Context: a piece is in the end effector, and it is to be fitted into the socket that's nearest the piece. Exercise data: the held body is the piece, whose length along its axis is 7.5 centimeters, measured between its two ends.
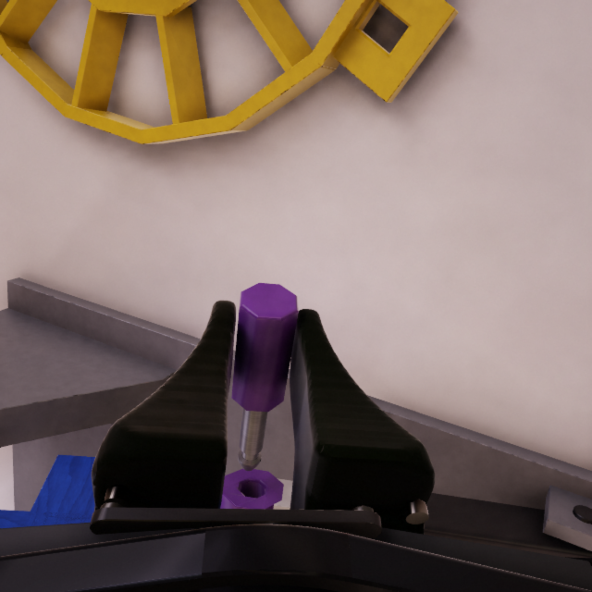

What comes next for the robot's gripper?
Tilt the piece's back end 19° away from the camera, pivoting on its leading end. Shift the piece 2.5 mm right and 0.7 mm toward the camera. Then guide it straight in.
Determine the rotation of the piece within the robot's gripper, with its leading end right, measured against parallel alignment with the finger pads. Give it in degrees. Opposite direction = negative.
0
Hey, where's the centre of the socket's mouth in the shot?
(252, 488)
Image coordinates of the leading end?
(248, 466)
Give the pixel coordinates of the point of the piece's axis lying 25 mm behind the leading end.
(254, 419)
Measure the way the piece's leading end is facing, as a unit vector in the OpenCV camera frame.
[-0.13, 0.78, 0.61]
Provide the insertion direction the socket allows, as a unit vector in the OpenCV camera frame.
[-0.12, 0.94, 0.31]
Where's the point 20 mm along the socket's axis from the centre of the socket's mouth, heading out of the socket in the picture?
(258, 439)
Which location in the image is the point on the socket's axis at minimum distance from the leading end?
(255, 468)
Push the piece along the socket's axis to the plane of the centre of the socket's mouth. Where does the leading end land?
(246, 486)
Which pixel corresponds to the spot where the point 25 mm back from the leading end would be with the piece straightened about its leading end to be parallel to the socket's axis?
(255, 403)
